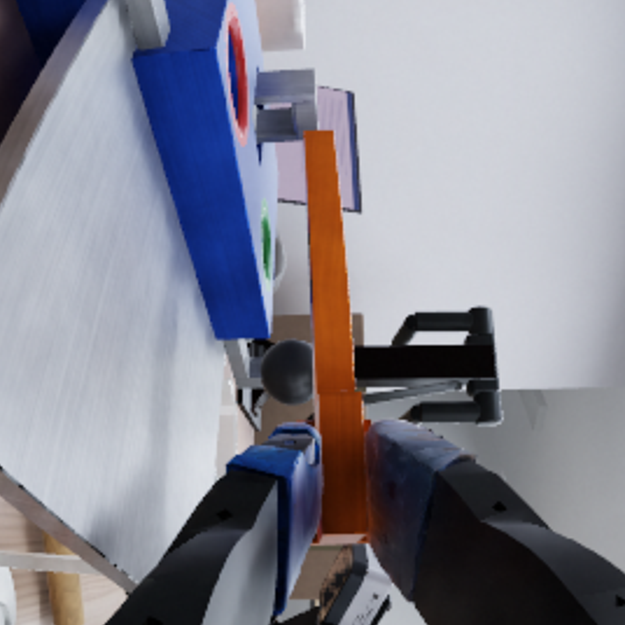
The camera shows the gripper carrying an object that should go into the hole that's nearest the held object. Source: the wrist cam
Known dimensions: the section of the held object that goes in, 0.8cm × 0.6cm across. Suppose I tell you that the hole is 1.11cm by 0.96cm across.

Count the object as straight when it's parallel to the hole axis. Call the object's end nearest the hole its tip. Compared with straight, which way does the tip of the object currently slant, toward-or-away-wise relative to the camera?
Toward the camera
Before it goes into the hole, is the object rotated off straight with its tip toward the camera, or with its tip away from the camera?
It's rotated with its tip toward the camera.
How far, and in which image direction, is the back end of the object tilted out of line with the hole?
3° to the right
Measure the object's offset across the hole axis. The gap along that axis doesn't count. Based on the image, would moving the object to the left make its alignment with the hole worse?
No
